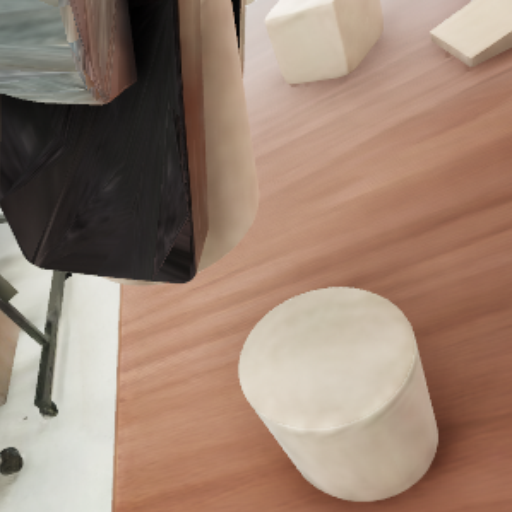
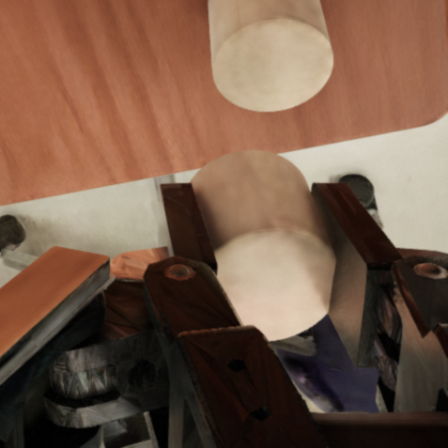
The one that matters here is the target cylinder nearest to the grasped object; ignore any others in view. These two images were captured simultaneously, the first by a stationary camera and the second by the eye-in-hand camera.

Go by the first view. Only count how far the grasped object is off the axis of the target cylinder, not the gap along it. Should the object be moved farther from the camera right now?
No

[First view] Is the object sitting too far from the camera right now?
Yes

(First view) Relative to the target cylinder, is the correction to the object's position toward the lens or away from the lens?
Toward the lens

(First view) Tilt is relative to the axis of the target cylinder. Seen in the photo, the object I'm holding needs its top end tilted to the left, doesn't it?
Yes

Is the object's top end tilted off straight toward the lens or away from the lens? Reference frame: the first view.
Toward the lens, 10 degrees.

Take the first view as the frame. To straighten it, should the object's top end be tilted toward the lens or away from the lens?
Away from the lens, 10 degrees.

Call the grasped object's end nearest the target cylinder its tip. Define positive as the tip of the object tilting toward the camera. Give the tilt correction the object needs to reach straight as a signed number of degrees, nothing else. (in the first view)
10

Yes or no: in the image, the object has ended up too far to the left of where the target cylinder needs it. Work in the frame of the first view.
Yes

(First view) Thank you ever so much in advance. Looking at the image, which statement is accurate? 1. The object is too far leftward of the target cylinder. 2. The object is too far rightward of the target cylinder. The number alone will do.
1

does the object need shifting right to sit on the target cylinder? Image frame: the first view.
yes
